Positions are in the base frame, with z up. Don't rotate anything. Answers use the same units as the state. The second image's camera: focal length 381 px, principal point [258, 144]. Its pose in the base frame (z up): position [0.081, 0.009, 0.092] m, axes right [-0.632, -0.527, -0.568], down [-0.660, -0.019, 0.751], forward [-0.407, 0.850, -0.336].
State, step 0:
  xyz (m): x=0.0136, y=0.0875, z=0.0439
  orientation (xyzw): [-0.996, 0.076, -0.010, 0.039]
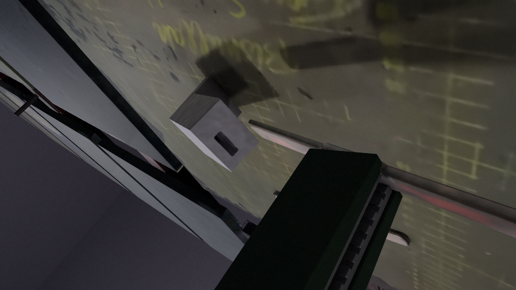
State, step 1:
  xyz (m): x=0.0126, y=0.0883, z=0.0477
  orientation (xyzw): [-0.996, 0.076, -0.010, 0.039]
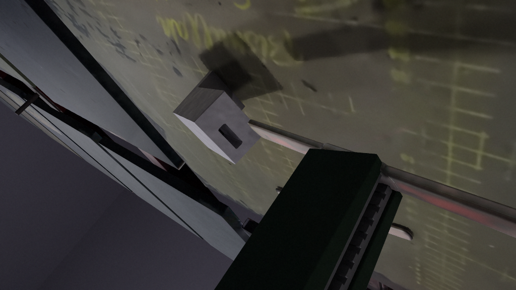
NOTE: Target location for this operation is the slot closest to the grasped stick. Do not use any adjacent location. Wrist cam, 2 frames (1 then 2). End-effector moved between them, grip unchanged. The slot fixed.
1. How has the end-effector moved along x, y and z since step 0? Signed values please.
x=-0.0010, y=0.0008, z=0.0038
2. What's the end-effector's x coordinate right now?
0.0126
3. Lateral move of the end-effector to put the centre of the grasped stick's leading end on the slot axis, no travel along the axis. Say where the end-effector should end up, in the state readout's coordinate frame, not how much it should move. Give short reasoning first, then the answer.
Now at x=0.0126, y=0.0883, z=0.0477
Move by x=-0.0032, y=0.0014, z=0.0066
x: 0.0126 - 0.0032 = 0.0094
y: 0.0883 + 0.0014 = 0.0897
z: 0.0477 + 0.0066 = 0.0543
Answer: x=0.0094, y=0.0897, z=0.0543
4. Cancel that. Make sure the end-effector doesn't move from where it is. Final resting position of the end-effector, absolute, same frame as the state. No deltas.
x=0.0126, y=0.0883, z=0.0477
